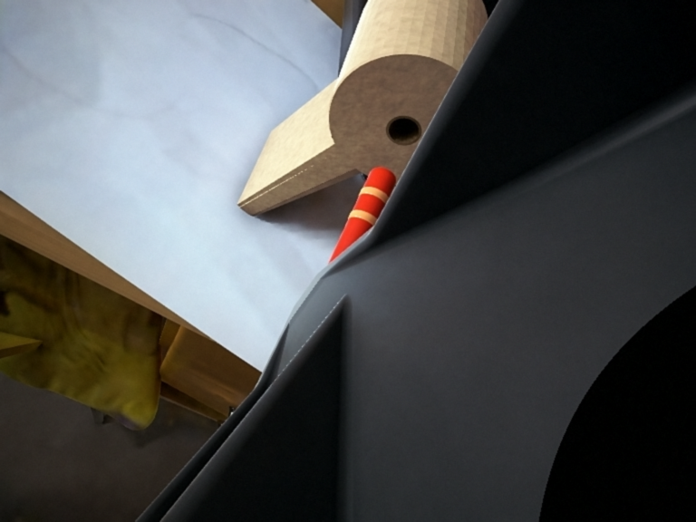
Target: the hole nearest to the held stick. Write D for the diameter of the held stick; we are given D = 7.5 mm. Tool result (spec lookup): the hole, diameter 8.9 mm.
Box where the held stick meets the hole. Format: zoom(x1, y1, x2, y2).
zoom(280, 50, 520, 290)
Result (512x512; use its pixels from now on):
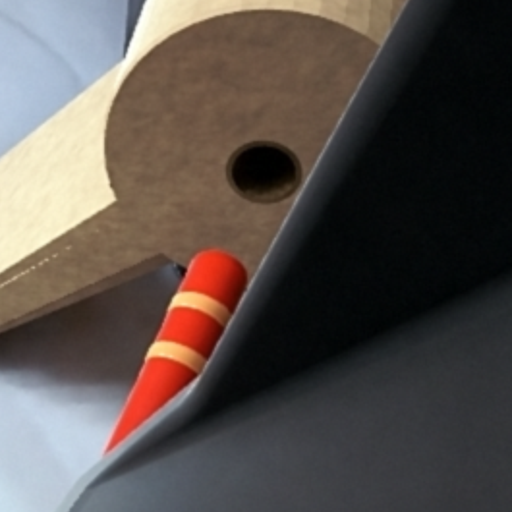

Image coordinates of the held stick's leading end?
(223, 264)

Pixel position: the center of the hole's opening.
(263, 173)

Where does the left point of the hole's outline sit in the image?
(231, 167)

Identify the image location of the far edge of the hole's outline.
(258, 198)

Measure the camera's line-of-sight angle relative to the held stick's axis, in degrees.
58°

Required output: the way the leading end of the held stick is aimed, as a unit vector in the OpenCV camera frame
[0.39, -0.87, 0.30]

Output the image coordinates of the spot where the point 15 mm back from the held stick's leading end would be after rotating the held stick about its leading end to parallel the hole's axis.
(203, 361)

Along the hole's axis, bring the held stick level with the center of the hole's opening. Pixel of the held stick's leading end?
(249, 142)

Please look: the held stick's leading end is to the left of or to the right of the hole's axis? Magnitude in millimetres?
left, 2.8 mm

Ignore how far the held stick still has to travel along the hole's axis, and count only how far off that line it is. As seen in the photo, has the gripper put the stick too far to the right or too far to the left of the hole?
It has put it too far to the left.

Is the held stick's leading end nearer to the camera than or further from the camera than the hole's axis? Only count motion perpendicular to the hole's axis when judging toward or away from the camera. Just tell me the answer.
nearer

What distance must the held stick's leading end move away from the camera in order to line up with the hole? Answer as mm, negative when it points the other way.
+4.6

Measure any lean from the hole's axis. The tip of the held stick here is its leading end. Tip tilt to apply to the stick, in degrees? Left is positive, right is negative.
+11°

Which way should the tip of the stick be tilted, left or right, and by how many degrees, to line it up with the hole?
Left, 11 degrees

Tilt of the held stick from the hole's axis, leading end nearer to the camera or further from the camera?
nearer

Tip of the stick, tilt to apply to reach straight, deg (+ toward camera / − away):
-12°
